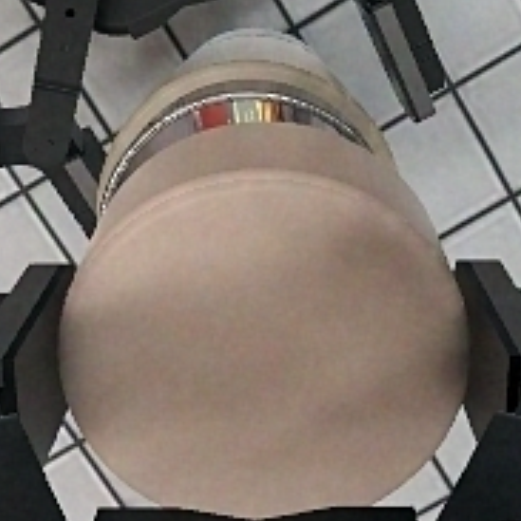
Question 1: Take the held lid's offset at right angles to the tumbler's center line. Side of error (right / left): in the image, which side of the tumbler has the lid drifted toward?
Right
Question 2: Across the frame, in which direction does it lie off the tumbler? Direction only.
right
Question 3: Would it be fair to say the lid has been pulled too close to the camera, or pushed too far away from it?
pushed
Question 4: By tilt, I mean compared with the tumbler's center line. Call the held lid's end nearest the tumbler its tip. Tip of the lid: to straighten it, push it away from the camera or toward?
Away
